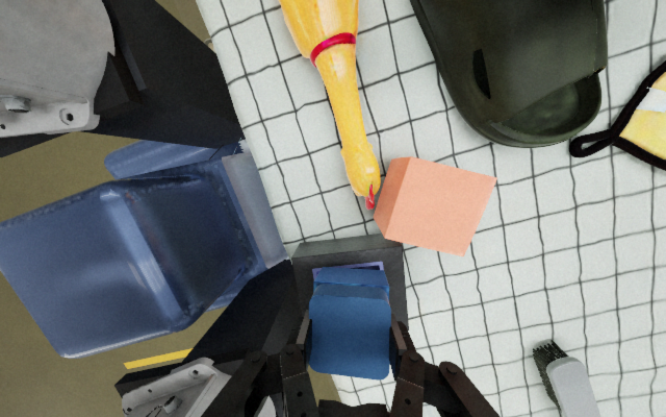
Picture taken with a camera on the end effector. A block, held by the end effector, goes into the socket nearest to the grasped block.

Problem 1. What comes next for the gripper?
Tilt the block's back end 4.2° right and 9.8° away from the camera, pivoting on its leading end. Twist it 8.0° counterclockwise, as seen from its back end. Move the block 4 mm away from the camera. Then push it straight in.

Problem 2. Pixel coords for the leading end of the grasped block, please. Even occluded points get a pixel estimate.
(352,298)

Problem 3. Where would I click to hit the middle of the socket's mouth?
(351,296)

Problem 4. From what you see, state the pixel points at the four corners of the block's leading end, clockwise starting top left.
(322,266), (384,270), (382,332), (321,326)

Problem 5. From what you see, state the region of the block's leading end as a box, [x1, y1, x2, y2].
[321, 266, 384, 332]

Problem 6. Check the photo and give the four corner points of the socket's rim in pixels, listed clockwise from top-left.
(316,271), (379,265), (385,320), (325,325)

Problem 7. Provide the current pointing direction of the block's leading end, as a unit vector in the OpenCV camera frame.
[0.14, -0.04, 0.99]

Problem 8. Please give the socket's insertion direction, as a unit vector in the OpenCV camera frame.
[0.05, -0.20, 0.98]

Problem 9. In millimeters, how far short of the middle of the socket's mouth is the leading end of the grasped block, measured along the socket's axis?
10 mm

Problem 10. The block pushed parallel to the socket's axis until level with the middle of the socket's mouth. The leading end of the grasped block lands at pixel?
(351,293)

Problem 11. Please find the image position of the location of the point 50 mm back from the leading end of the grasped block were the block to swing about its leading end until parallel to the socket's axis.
(354,340)
